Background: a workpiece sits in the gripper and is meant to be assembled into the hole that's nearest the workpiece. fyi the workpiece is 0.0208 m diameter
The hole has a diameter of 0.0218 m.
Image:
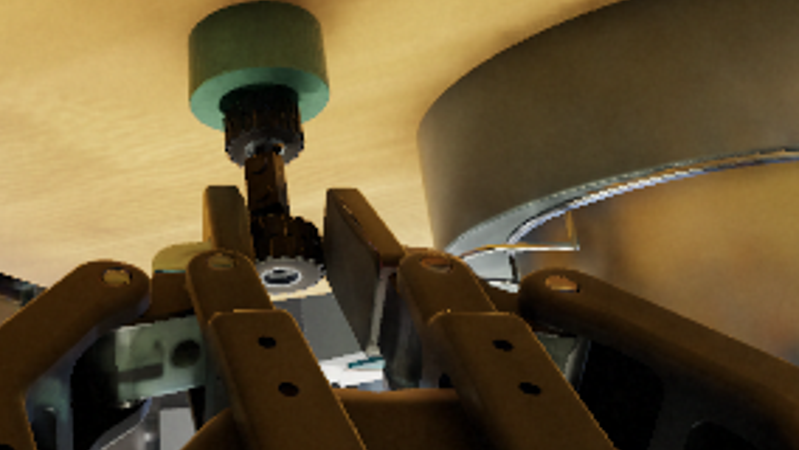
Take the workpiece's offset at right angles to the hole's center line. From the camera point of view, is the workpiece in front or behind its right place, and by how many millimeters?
Behind, 3 mm
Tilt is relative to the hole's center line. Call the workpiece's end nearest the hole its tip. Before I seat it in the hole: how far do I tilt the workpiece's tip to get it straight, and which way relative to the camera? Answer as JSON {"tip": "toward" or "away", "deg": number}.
{"tip": "toward", "deg": 11}
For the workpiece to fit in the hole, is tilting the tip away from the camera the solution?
No
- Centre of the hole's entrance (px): (258, 103)
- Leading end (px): (261, 116)
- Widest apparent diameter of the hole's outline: 82 px
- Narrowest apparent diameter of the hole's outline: 39 px
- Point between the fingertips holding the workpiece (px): (278, 224)
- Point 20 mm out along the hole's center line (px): (263, 171)
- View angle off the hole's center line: 61°
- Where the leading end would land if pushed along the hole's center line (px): (260, 108)
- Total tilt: 11°
